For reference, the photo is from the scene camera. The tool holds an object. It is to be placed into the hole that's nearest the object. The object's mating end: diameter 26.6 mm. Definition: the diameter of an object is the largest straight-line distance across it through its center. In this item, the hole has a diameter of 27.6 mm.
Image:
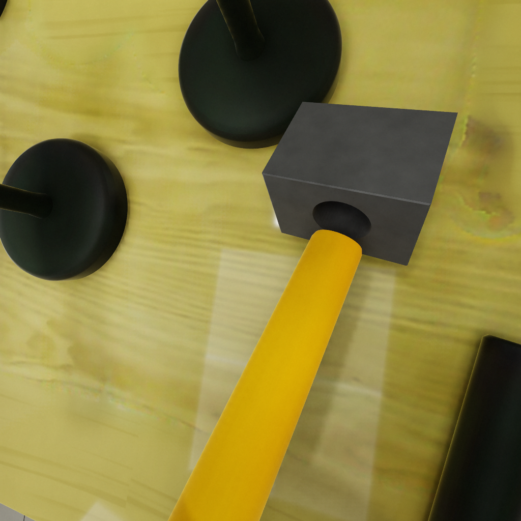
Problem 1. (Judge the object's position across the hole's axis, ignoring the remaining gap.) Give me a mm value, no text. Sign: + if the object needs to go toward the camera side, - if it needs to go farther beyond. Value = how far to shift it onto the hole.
5.8

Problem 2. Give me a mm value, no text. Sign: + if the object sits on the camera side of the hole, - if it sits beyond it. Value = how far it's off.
-5.8

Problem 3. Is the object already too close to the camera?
No

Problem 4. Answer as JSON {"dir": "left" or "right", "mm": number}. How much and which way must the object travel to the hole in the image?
{"dir": "left", "mm": 2.5}

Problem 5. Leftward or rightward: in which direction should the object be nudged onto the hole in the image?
Leftward

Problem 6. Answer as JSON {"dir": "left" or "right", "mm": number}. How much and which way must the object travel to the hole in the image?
{"dir": "left", "mm": 2.5}

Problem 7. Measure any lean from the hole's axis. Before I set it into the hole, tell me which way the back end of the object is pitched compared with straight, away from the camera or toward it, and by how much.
Away from the camera by 8°

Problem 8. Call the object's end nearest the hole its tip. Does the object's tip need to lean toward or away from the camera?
It needs to lean away from the camera.

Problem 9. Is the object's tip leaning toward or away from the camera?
It's leaning toward the camera.

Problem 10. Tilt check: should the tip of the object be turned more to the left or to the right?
left

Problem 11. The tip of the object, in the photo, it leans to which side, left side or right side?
right
